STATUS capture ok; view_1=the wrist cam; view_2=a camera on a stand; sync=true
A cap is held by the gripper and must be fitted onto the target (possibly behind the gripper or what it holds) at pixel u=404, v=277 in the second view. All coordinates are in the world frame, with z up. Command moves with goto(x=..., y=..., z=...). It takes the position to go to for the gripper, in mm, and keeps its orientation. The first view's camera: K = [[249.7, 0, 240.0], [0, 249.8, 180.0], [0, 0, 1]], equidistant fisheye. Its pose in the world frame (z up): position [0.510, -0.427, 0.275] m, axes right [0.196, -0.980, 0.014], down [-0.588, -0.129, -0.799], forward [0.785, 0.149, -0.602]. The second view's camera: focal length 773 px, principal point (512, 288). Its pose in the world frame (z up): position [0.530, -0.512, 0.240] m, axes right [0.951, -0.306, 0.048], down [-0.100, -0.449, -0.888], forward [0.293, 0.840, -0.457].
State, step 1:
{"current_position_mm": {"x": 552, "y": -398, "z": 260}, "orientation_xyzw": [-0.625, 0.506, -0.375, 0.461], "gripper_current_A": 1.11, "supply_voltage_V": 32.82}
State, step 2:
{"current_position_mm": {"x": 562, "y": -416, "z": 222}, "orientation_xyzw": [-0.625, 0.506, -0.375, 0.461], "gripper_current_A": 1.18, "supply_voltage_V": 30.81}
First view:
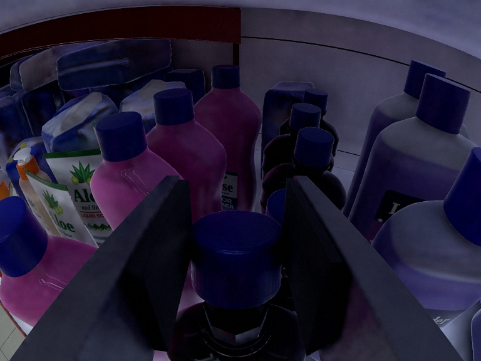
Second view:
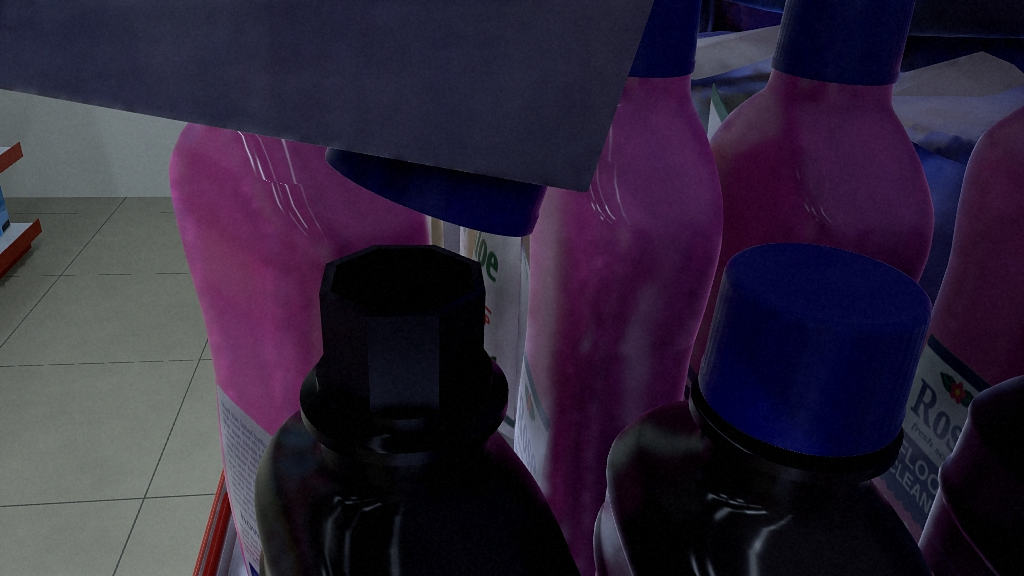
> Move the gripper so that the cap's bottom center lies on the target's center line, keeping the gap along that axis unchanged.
goto(x=558, y=-417, z=222)

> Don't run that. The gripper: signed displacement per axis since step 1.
{"x": 10, "y": -18, "z": -38}

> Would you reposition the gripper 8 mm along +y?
goto(x=562, y=-408, z=222)
